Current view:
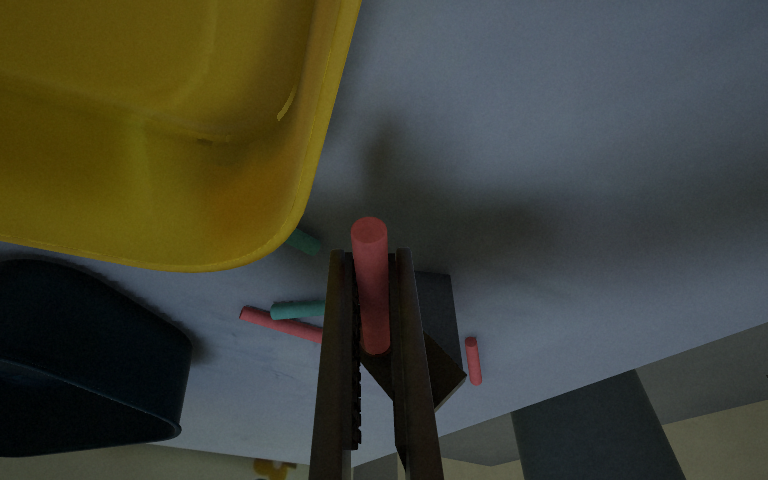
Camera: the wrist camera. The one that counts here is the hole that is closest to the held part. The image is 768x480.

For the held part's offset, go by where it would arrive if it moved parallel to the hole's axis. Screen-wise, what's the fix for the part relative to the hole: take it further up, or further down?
Take it further up on the screen.

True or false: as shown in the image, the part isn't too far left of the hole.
True

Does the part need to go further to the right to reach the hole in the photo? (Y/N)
N

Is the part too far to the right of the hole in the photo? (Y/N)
Y

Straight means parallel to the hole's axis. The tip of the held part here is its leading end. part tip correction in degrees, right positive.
9

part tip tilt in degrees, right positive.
-9

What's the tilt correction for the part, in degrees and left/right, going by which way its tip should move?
9° right

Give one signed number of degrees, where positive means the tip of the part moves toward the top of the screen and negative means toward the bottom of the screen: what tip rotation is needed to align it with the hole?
13
